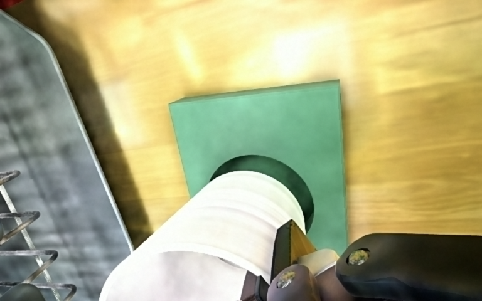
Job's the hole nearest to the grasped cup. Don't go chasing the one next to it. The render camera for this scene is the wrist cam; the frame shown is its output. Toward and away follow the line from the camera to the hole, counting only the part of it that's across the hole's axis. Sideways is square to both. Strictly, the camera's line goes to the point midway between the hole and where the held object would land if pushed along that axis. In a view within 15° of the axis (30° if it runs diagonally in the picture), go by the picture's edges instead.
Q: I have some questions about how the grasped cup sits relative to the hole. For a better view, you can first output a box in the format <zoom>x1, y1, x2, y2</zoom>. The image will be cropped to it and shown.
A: <zoom>190, 51, 440, 301</zoom>
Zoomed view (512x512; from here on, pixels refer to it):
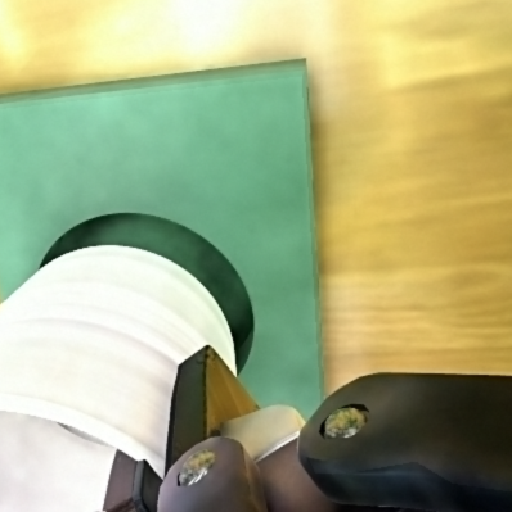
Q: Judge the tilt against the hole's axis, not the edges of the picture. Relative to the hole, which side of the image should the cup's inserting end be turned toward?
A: Right
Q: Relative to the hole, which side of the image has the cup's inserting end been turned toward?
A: Left
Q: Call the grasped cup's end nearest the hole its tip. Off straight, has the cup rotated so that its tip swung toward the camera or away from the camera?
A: Away from the camera
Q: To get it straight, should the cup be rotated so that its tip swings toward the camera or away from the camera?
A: Toward the camera
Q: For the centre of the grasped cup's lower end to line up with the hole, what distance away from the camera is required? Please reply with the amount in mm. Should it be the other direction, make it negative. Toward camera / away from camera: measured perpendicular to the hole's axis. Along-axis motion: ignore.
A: -2.9
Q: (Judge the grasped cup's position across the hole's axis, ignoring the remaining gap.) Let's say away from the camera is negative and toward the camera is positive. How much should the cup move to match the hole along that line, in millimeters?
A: +2.9 mm
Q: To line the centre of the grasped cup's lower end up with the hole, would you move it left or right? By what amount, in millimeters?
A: Right, 1.0 mm
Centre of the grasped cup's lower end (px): [118, 351]
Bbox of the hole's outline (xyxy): [34, 212, 253, 410]
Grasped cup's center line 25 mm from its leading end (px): [99, 400]
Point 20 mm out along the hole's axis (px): [120, 354]
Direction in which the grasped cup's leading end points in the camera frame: [0.21, -0.25, 0.95]
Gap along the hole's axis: 15.7 mm
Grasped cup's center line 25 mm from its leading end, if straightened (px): [90, 408]
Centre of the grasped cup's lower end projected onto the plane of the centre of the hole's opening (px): [132, 322]
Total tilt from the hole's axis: 7.9°
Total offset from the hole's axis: 3.1 mm
